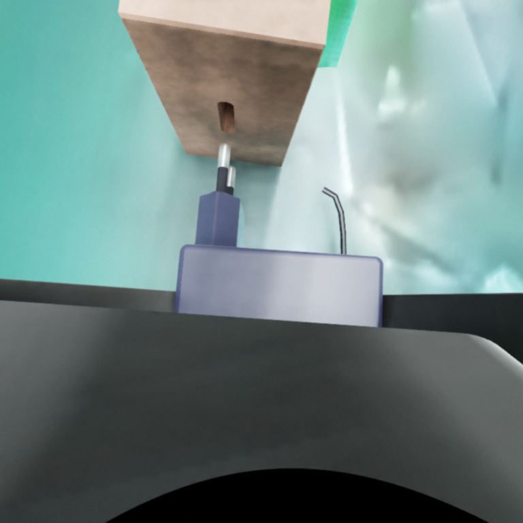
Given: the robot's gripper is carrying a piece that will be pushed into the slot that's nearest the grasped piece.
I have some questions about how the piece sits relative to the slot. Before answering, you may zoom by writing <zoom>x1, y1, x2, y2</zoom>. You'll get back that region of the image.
<zoom>60, 80, 350, 370</zoom>
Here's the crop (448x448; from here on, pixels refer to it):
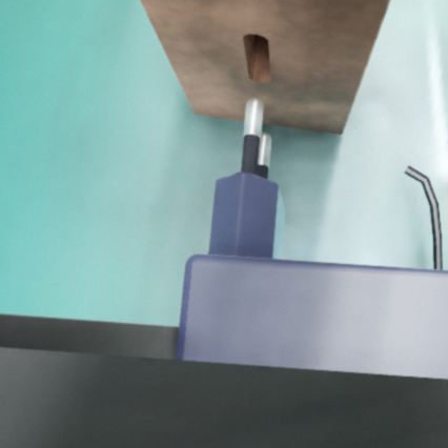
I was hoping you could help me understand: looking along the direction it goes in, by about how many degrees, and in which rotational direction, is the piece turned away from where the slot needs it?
4.6° counterclockwise
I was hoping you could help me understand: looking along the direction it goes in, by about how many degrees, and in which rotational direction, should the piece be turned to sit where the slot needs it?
4.6° clockwise
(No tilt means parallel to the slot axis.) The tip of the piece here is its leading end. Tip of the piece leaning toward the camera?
No
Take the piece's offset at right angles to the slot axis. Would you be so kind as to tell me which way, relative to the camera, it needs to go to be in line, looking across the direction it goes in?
Toward the camera
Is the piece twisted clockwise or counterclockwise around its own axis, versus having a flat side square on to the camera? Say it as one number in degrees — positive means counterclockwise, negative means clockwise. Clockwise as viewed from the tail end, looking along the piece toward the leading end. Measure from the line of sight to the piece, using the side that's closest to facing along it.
8.8
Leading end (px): (260,117)
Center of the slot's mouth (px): (257,60)
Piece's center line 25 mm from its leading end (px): (251,219)
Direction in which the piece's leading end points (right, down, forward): [0.07, -0.99, 0.12]
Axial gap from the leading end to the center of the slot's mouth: 12 mm
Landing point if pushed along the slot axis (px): (266,70)
